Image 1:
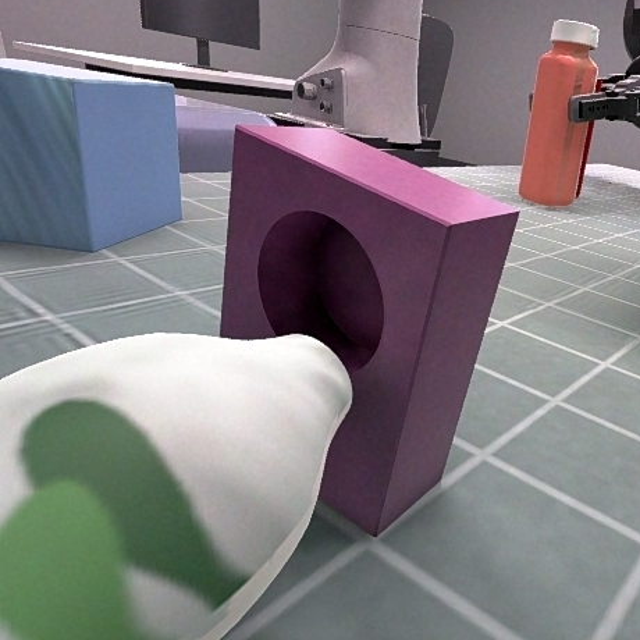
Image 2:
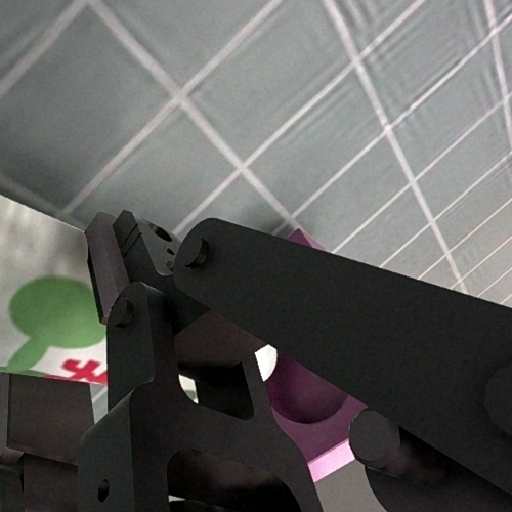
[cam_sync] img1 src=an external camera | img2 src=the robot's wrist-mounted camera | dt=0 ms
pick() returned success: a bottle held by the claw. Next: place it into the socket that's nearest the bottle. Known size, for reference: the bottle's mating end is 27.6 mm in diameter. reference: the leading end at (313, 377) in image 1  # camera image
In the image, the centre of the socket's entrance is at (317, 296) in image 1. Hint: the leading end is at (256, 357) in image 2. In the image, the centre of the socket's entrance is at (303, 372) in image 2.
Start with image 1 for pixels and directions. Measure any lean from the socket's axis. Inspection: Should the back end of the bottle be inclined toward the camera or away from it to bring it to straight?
The back end should be inclined 3° away from the camera.
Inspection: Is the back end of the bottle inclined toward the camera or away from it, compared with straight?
The back end is inclined 3° toward the camera.
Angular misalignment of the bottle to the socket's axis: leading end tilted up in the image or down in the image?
up
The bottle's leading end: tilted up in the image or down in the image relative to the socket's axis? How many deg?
up, 8°
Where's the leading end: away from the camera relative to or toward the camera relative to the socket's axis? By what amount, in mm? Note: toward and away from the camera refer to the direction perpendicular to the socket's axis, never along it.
toward, 0.6 mm
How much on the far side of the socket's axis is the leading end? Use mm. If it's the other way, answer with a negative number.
-0.6
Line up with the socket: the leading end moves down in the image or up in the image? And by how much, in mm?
up, 13.3 mm
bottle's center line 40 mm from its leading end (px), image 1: (63, 548)
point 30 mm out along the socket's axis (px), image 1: (145, 346)
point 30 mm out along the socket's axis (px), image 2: (257, 353)
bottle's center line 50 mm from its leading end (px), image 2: (142, 324)
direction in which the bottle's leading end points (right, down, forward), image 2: [0.74, 0.33, 0.58]
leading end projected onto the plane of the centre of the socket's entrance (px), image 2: (268, 361)
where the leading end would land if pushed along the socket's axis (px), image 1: (346, 362)
